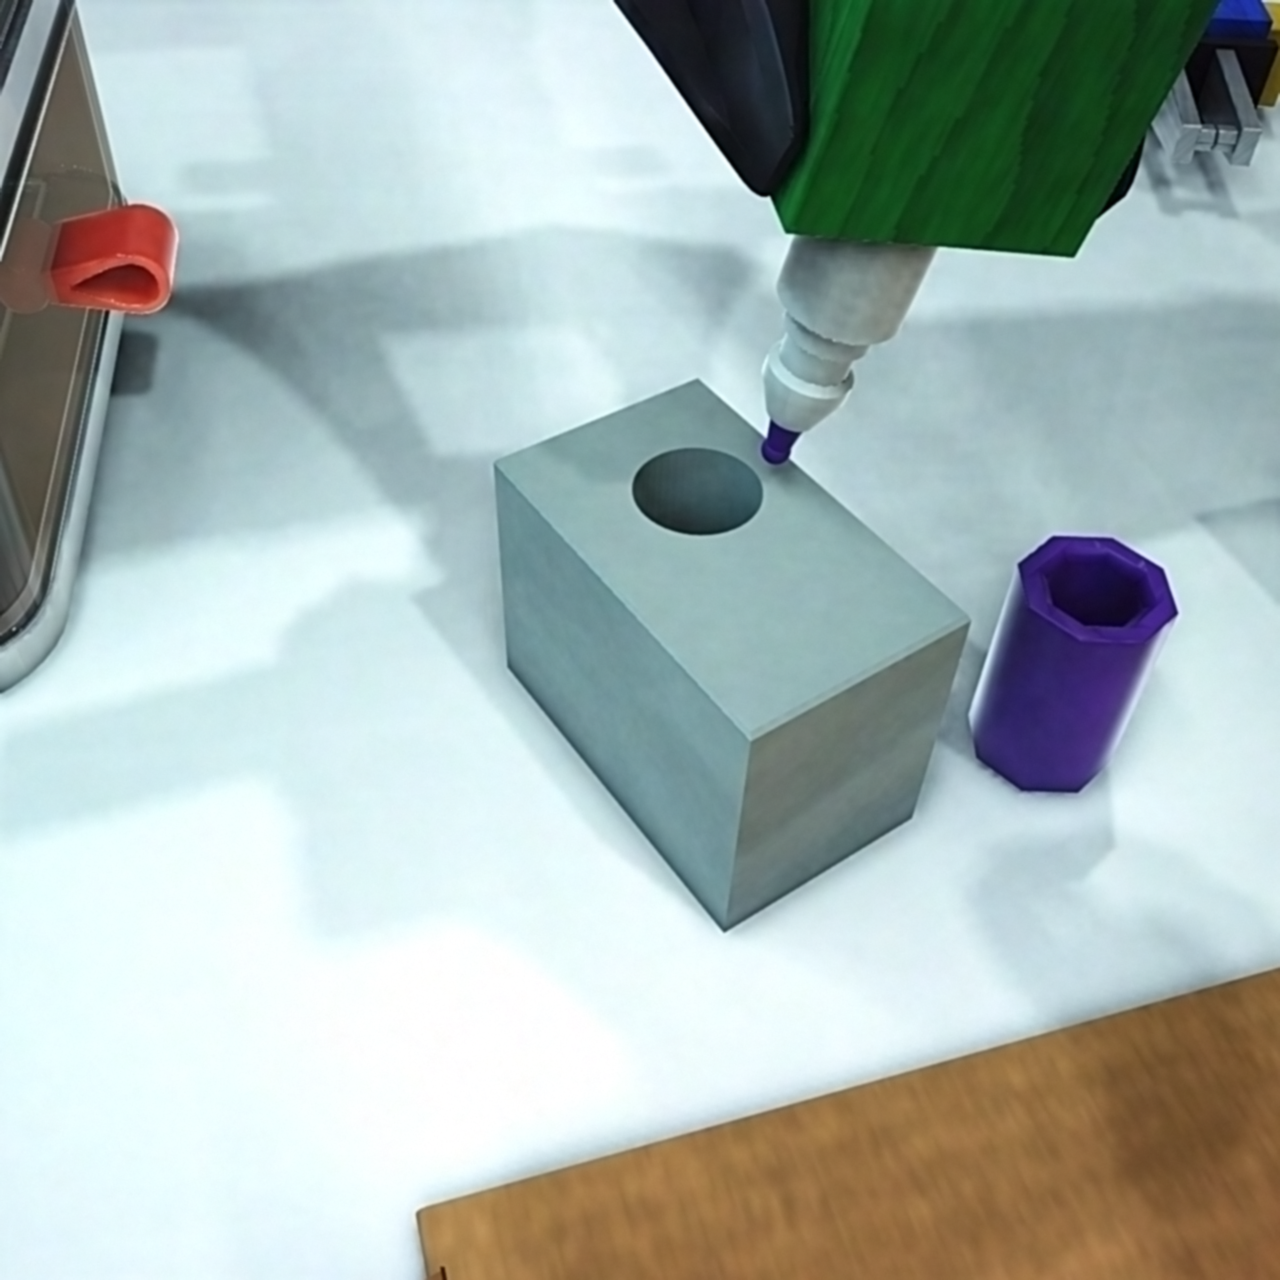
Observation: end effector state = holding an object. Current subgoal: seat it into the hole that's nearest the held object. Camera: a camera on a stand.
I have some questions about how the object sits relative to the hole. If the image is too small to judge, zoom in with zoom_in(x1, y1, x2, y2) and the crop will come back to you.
zoom_in(430, 0, 1130, 700)
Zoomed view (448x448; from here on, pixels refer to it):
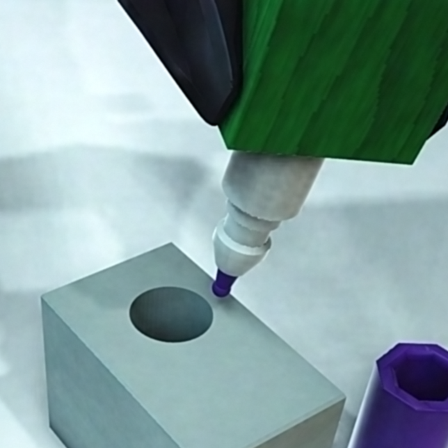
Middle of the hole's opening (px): [171, 313]
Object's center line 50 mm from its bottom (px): [325, 43]
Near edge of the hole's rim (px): [167, 342]
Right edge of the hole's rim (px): [213, 317]
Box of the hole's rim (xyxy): [129, 286, 213, 342]
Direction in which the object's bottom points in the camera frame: [-0.23, 0.61, 0.76]
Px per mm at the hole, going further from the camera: 3.6
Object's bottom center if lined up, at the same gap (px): [172, 301]
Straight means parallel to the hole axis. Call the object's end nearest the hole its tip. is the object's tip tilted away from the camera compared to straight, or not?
yes
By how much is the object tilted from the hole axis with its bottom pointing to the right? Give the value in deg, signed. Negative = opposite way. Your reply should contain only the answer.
-12.1
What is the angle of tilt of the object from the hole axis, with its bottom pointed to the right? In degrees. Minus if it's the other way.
-12.1
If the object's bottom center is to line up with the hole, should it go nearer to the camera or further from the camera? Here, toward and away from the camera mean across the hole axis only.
Nearer
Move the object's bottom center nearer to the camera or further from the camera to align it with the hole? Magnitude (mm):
Nearer, 3 mm
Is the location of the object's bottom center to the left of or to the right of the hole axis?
Right
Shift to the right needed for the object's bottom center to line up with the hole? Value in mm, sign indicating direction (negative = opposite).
-8
